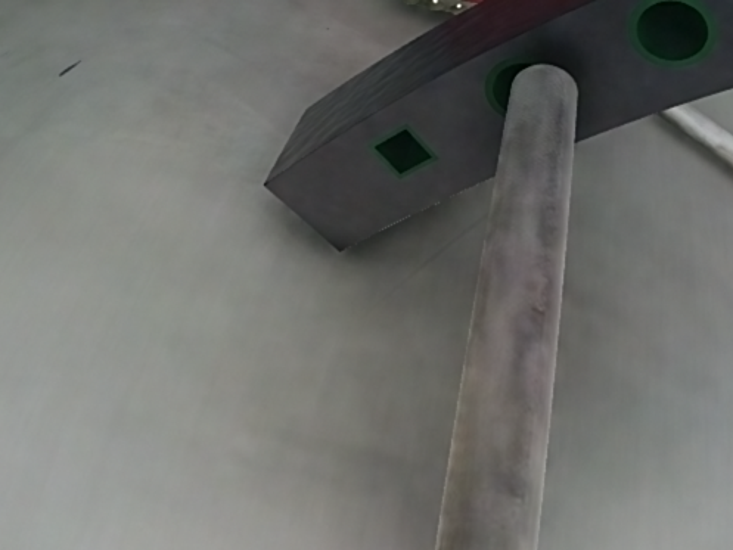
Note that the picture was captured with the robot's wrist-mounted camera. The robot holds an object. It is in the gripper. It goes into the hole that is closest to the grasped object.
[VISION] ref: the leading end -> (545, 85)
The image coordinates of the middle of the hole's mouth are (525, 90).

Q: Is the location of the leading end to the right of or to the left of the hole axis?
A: Right
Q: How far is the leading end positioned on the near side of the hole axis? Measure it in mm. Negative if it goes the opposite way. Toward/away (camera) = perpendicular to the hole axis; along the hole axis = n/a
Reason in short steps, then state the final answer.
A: Leading end at (545, 85), hole at (525, 90)
Gap along the axis ≈ 6.5 mm
Pushed straight in, it lands at (547, 72)
Its miss has a component of 22.1 px to the near side
Scale that way ≈ 3.53 px/mm
Offset = 22.1 / 3.53 = 6.3 mm
Answer: +6.3
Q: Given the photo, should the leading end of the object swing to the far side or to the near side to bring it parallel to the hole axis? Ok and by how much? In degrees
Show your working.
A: Leading end at (545, 85)
50 mm back along its center line: (525, 242)
If it were straight, that would be at (522, 222)
The difference has a component of 21.0 px to the far side
At about 4.13 px/mm, that's 21.0 / 4.13 = 5.1 mm
Its rear end leans asin(5.1 / 50) = 6° that way, so its leading end points to the near side
Answer: Far side, 6°
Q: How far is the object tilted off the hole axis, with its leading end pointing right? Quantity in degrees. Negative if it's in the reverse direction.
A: -1
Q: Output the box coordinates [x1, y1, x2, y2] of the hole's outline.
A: [492, 63, 558, 117]
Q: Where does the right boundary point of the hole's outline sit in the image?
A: (558, 96)
